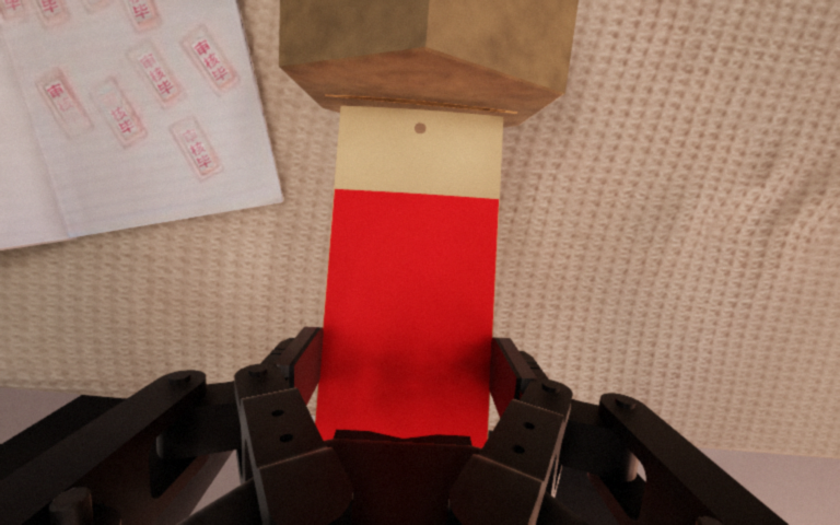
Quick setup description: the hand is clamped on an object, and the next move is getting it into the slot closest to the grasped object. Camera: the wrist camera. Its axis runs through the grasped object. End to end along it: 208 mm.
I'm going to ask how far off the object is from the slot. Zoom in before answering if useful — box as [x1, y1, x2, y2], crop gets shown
[170, 10, 620, 460]
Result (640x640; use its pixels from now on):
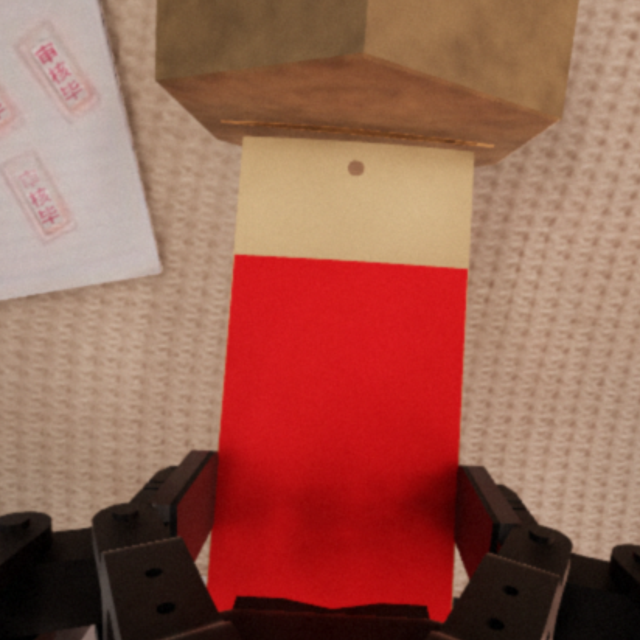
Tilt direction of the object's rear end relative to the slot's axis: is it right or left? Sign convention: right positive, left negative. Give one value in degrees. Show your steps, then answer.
Leading end at (359, 142)
50 mm back along its center line: (348, 307)
If it were straight, that would be at (346, 309)
The difference has a component of 2.2 px right
At about 3.29 px/mm, that's 2.2 / 3.29 = 0.7 mm
Its rear end leans asin(0.7 / 50) = 1° that way, so its leading end points left
Answer: 1
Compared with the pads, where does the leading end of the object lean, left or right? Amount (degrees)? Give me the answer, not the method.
0 degrees
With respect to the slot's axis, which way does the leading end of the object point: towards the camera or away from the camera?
away
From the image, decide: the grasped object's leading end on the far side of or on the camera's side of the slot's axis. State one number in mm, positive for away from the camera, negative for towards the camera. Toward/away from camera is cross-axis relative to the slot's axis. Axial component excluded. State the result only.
-5.5
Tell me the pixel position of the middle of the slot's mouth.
(358, 132)
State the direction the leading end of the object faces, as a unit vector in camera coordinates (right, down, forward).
[0.06, -1.00, 0.07]
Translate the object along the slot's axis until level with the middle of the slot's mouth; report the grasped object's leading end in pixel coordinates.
(360, 127)
